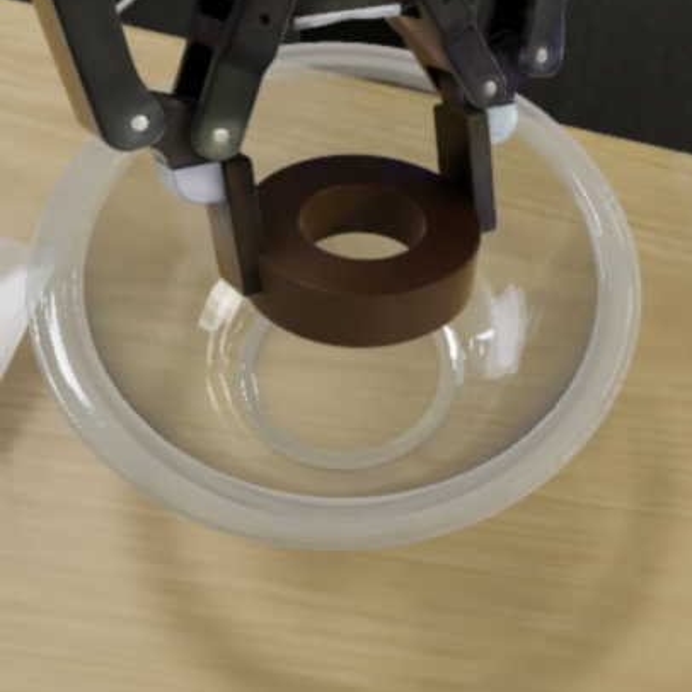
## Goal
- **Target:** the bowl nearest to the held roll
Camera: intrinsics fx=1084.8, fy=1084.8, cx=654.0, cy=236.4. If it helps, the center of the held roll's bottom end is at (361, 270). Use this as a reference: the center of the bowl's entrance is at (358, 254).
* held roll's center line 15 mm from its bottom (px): (363, 230)
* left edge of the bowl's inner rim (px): (71, 232)
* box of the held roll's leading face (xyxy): [239, 203, 474, 350]
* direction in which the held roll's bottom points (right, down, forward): [-0.20, 0.79, 0.59]
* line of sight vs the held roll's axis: 50.1 deg
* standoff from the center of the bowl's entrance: 11.6 mm
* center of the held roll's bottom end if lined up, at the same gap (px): (360, 233)
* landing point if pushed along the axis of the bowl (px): (359, 291)
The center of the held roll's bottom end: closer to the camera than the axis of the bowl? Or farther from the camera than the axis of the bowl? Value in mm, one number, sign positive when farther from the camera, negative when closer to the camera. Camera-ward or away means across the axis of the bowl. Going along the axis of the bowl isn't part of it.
-13.0
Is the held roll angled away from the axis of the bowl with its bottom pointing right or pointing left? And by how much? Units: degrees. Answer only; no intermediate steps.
right, 1.4 deg
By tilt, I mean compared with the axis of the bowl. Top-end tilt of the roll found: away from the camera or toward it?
The top end is tilted 17.9° away from the camera.
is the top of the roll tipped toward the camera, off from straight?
no
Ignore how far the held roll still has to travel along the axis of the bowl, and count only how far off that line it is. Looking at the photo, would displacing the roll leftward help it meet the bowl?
Yes
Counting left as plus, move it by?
1.0 mm
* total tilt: 18.0 deg
